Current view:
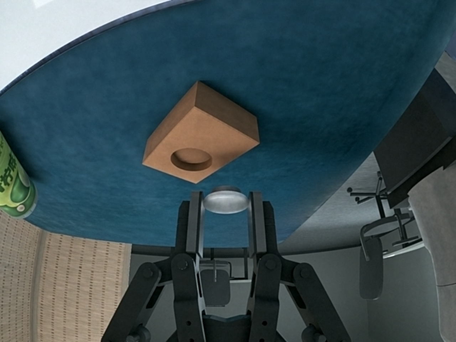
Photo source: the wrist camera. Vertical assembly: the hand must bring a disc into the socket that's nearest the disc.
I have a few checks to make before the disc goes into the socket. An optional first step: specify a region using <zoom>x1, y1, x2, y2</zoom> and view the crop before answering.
<zoom>130, 70, 320, 260</zoom>
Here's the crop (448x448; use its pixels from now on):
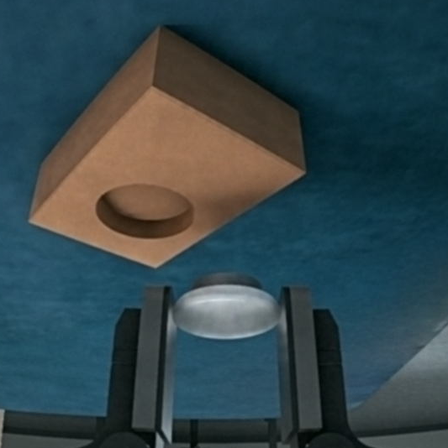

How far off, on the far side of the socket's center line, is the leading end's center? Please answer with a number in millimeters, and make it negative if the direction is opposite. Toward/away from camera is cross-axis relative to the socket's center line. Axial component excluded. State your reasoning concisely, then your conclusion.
Leading end at [226, 288], socket at [145, 213]
Gap along the axis ≈ 25.2 mm
Pushed straight in, it lands at [225, 209]
Its miss has a component of 6.9 px toward the camera
Scale that way ≈ 1.87 px/mm
Offset = 6.9 / 1.87 = 3.7 mm
=> -3.7

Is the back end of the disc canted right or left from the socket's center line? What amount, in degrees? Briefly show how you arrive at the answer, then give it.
Leading end at [226, 288]
10 mm back along its center line: [226, 323]
If it were straight, that would be at [226, 323]
The difference has a component of 0.0 px left
At about 3.86 px/mm, that's 0.0 / 3.86 = 0.0 mm
Its back end leans asin(0.0 / 10) = 0° that way
=> 0°

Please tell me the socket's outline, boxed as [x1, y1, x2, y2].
[95, 183, 195, 238]

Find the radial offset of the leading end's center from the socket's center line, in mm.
23.7
